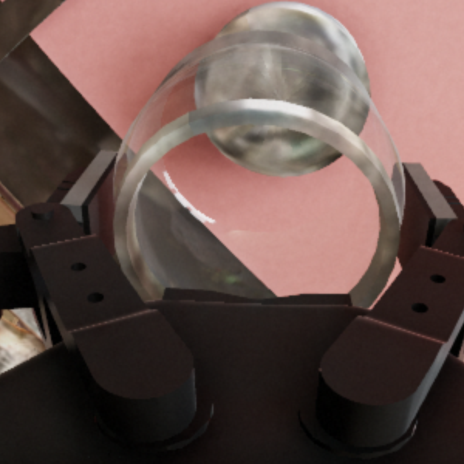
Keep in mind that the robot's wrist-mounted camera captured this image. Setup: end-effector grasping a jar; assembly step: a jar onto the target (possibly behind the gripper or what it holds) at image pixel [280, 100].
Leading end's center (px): (262, 142)
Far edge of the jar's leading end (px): (243, 234)
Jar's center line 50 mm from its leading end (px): (257, 219)
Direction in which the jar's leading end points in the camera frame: [-0.01, -0.31, 0.95]
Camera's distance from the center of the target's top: 21.0 cm
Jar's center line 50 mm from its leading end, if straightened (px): (244, 221)
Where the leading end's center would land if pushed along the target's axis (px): (269, 109)
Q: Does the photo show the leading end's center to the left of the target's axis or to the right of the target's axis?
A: Left
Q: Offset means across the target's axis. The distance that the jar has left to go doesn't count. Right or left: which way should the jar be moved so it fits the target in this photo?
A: right
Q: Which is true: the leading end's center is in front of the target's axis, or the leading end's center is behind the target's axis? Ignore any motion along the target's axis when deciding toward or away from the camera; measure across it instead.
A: Behind
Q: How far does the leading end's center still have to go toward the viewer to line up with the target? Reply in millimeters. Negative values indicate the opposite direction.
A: 4.3
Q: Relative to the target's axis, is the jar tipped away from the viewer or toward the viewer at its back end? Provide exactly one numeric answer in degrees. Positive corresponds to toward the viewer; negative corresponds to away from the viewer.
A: 1
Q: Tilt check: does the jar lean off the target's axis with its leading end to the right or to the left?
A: Left
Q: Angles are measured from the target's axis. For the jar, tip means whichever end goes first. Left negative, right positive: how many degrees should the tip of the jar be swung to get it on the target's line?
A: 4°
